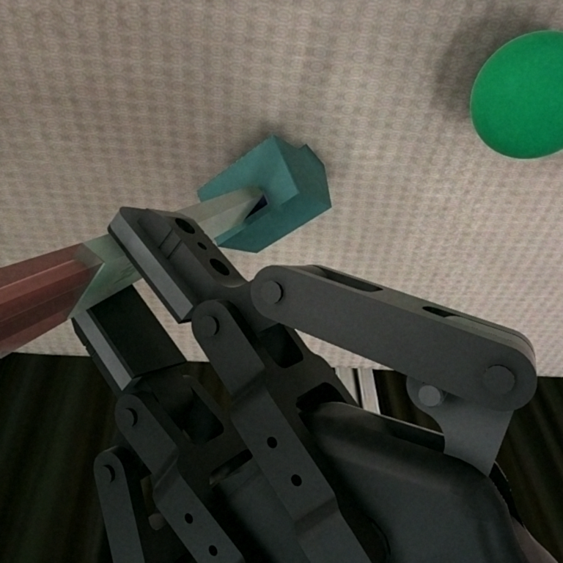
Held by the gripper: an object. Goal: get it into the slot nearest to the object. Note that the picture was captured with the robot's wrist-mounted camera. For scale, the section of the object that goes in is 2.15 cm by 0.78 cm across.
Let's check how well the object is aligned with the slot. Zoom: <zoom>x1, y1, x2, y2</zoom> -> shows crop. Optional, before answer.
<zoom>150, 110, 300, 260</zoom>
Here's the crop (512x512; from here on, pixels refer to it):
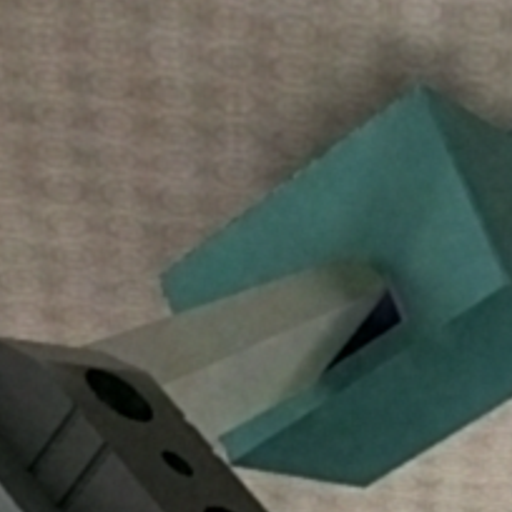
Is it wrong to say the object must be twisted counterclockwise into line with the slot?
Yes
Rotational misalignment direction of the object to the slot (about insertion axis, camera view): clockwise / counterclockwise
counterclockwise
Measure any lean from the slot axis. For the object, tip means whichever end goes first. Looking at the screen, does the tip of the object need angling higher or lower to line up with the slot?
Lower
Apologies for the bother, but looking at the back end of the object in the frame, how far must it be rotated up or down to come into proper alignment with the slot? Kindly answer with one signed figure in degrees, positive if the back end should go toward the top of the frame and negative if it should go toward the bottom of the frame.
+12°
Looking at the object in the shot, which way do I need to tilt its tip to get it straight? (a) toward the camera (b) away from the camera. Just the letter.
a
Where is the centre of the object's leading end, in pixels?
(334, 319)
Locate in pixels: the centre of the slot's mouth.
(341, 333)
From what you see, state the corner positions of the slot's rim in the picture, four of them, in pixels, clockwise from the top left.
(283, 345), (384, 277), (402, 321), (300, 388)
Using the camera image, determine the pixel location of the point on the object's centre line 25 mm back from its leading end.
(287, 341)
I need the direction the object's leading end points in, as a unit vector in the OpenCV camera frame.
[0.22, -0.28, 0.93]
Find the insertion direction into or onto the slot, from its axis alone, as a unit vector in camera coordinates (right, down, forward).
[0.49, 0.04, 0.87]
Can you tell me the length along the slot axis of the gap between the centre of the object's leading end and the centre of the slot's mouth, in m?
0.003
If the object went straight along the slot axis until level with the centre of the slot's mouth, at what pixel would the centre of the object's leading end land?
(342, 322)
